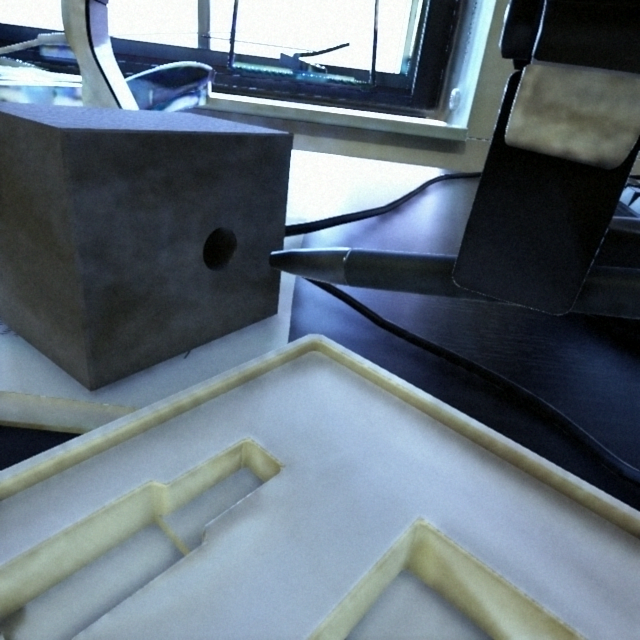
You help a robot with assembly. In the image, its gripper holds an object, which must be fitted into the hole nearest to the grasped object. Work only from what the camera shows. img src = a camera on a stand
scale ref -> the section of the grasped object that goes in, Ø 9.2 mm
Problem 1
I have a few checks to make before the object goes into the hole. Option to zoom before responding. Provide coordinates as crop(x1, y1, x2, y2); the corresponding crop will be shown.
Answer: crop(150, 160, 450, 460)
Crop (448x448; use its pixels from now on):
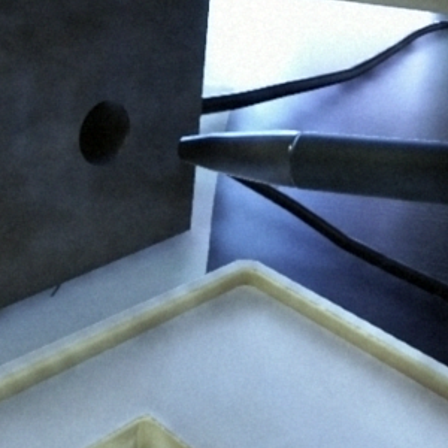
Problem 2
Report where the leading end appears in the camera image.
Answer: (183, 149)
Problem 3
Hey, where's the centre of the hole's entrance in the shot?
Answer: (105, 133)
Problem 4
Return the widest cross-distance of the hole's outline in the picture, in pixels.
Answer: 68
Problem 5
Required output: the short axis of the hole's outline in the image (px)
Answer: 48
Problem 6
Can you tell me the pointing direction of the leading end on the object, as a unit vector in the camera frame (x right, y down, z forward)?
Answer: [-0.90, -0.14, 0.41]
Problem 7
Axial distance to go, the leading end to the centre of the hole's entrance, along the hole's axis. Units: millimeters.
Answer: 19.0 mm
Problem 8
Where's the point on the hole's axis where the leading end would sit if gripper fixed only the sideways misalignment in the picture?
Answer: (181, 164)
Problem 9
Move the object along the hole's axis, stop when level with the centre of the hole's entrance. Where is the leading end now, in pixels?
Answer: (107, 120)
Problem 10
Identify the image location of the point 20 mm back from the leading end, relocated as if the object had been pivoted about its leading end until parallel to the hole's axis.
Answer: (278, 185)
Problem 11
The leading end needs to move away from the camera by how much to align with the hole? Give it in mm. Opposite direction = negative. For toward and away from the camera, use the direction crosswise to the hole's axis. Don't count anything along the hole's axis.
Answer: 0.7
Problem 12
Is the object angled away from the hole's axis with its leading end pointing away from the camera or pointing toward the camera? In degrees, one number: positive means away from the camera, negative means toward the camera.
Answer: -6
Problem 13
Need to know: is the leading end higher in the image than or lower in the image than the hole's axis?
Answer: higher
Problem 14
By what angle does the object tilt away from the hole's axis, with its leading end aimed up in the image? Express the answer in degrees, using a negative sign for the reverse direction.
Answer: -14
